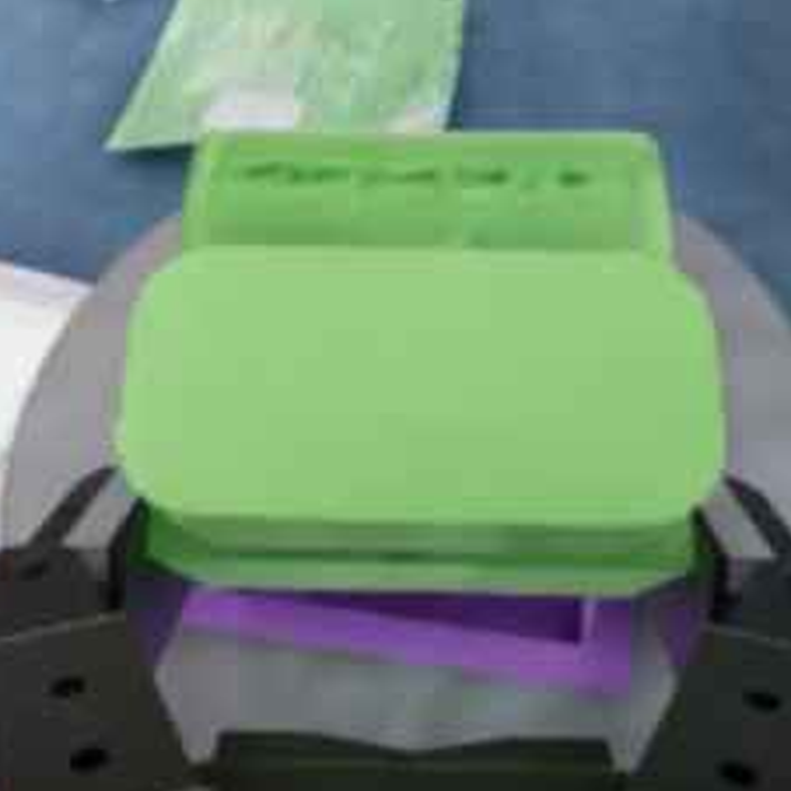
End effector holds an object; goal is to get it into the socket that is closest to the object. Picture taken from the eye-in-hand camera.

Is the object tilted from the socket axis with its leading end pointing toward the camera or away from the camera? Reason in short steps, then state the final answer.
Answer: Leading end at [422, 384]
50 mm back along its center line: [421, 264]
If it were straight, that would be at [401, 172]
The difference has a component of 84.2 px toward the camera
At about 6.46 px/mm, that's 84.2 / 6.46 = 13.0 mm
Its tail end leans asin(13.0 / 50) = 15° that way, so its leading end points away from the camera
Final answer: away

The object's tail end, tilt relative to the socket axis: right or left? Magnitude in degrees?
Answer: right, 1°

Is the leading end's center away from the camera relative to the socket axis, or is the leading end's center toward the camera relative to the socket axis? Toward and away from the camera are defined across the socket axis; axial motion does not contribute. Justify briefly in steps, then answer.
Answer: Leading end at [422, 384], socket at [413, 429]
Gap along the axis ≈ 21.7 mm
Pushed straight in, it lands at [428, 448]
Its miss has a component of 20.1 px toward the camera
Scale that way ≈ 5.04 px/mm
Offset = 20.1 / 5.04 = 4.0 mm
Final answer: toward

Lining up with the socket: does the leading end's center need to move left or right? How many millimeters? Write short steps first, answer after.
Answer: Leading end at [422, 384], socket at [413, 429]
Gap along the axis ≈ 21.7 mm
Pushed straight in, it lands at [428, 448]
Its miss has a component of 13.0 px right
Scale that way ≈ 5.64 px/mm
Offset = 13.0 / 5.64 = 2.3 mm
Final answer: left, 2.3 mm

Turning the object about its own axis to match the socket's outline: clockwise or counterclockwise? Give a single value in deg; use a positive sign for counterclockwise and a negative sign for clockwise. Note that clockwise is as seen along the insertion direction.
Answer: -8
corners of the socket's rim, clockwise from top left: [278, 263], [614, 297], [591, 647], [179, 584]
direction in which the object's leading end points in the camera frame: [0.02, 0.38, 0.93]
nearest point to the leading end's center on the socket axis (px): [405, 365]
